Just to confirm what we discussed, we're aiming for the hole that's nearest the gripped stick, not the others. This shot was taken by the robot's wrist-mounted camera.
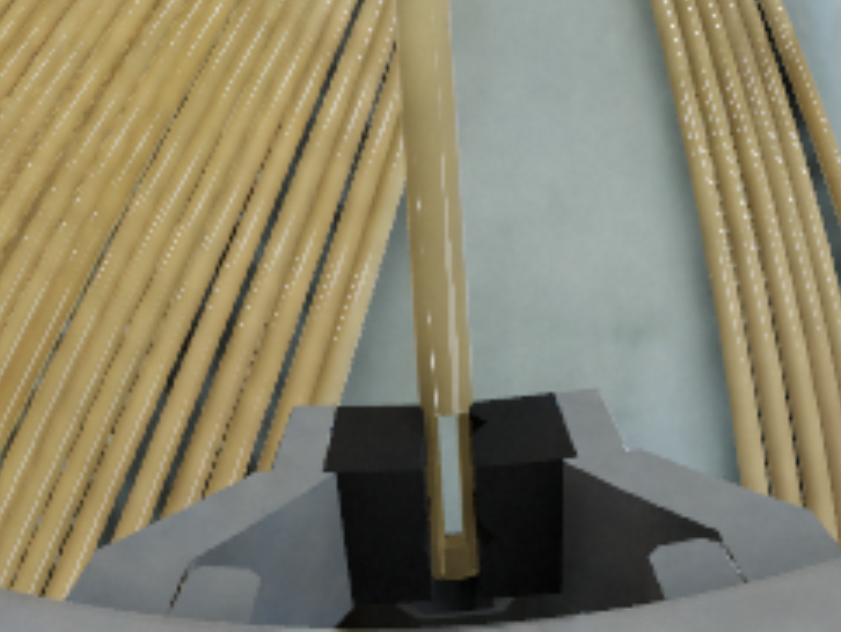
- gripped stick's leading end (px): (455, 572)
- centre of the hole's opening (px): (452, 589)
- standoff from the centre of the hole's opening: 4 mm
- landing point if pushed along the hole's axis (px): (454, 598)

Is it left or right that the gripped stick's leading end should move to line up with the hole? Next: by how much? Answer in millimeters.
0 mm

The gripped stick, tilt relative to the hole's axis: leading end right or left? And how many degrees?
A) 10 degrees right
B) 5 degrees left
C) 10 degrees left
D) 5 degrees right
D

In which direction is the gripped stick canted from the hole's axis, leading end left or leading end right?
right

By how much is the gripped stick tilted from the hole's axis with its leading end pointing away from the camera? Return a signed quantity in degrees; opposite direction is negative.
-4
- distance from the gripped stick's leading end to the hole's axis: 2 mm
